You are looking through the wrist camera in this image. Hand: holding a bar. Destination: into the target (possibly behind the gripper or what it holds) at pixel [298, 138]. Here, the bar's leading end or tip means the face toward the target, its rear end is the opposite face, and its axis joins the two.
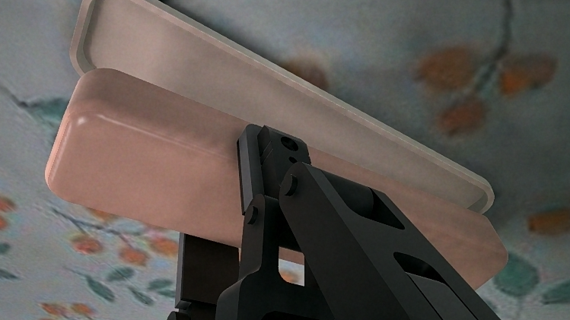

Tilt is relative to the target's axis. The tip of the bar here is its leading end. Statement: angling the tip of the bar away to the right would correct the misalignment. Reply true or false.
true
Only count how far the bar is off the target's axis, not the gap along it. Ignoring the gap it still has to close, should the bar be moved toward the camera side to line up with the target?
Yes
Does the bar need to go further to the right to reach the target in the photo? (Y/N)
N
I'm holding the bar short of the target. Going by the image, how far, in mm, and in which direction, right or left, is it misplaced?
7 mm, right
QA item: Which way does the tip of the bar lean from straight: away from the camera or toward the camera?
The tip leans 3.6° away from the camera.
